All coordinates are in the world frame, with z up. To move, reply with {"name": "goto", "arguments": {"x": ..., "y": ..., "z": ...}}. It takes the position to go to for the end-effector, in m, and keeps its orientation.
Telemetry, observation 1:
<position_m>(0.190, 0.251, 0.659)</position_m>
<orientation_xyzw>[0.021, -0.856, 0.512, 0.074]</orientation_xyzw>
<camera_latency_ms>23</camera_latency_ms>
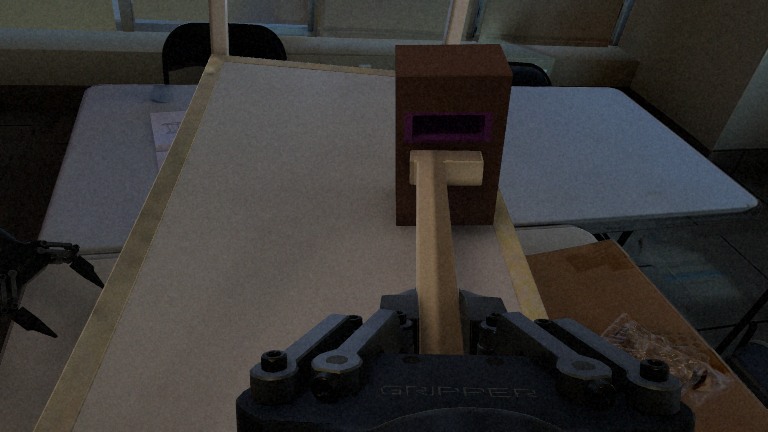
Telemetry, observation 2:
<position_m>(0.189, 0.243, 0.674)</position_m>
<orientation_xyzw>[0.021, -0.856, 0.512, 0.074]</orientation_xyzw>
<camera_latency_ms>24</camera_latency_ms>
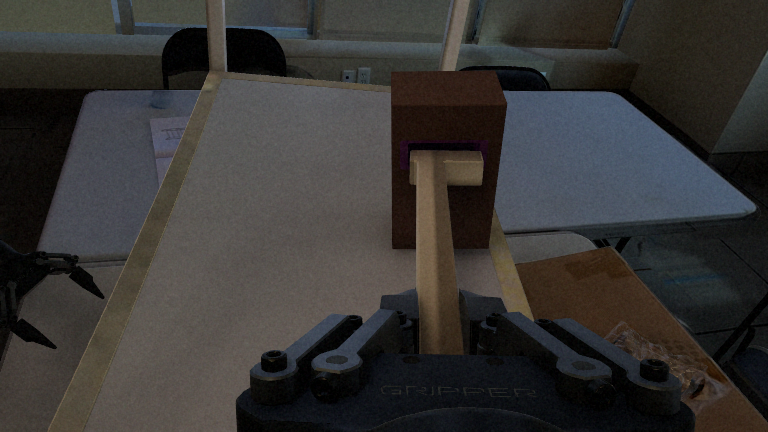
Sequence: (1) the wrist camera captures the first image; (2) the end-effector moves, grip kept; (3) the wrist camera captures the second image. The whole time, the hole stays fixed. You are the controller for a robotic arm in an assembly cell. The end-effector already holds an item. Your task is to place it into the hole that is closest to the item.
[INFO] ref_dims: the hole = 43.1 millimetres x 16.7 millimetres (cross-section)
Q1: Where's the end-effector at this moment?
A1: (0.189, 0.243, 0.674)
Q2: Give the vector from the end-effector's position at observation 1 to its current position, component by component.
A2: (-0.001, -0.008, 0.015)
